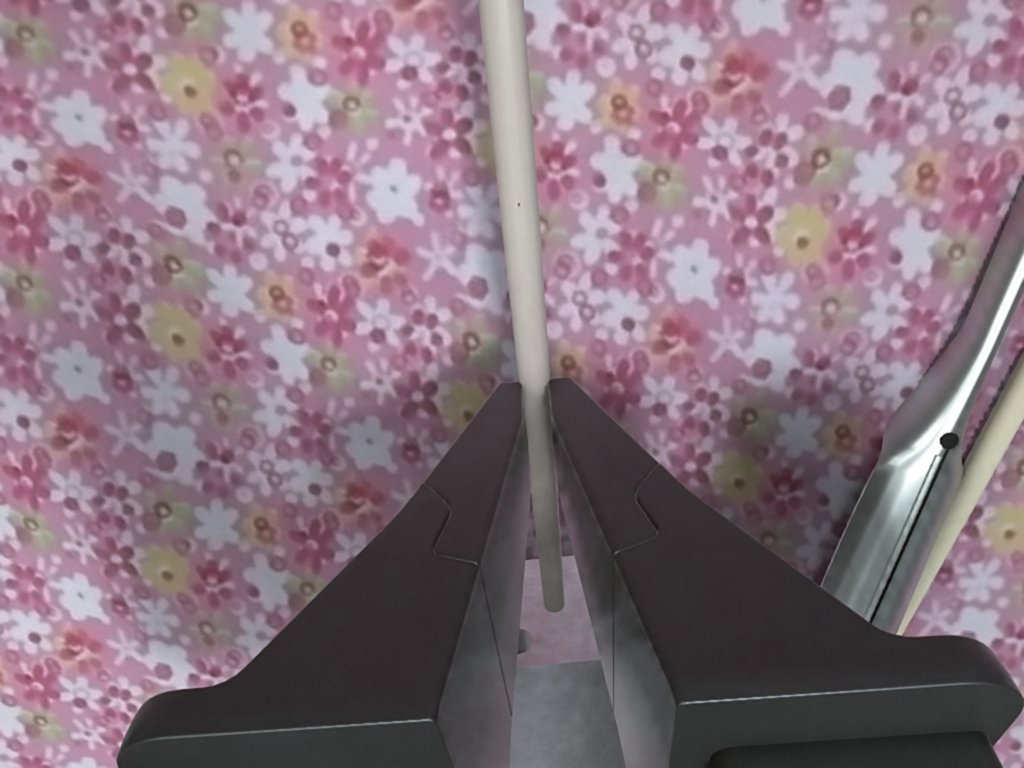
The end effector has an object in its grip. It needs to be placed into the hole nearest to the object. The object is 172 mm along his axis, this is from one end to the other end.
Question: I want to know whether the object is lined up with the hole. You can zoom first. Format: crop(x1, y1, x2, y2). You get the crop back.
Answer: crop(470, 410, 730, 670)
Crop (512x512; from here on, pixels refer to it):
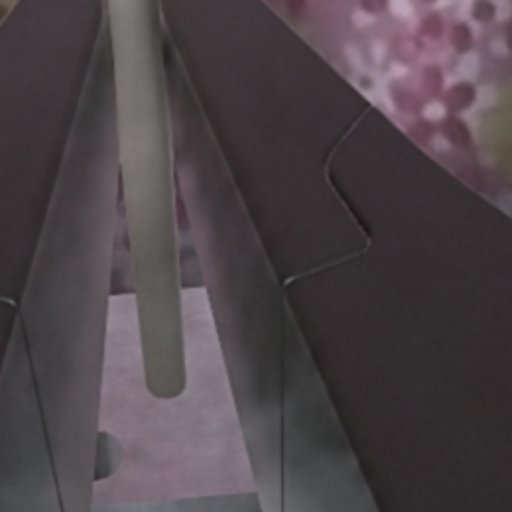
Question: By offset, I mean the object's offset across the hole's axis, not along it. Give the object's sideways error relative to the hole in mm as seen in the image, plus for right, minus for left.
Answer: +10 mm
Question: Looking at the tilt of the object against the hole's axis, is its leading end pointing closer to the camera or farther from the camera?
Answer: farther
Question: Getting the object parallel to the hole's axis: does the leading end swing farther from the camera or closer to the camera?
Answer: closer
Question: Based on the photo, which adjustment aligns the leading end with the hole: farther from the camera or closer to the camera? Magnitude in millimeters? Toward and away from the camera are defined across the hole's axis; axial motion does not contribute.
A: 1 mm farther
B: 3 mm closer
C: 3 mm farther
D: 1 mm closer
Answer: C
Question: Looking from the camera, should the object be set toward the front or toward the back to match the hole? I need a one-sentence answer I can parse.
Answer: It should be set toward the back.
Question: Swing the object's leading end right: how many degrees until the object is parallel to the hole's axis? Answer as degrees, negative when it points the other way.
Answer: 1
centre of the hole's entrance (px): (82, 456)
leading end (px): (166, 386)
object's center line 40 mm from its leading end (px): (138, 70)
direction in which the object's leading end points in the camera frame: [0.09, 0.88, 0.47]
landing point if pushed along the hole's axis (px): (174, 462)
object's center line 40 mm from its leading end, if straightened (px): (127, 34)
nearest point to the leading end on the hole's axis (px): (72, 381)
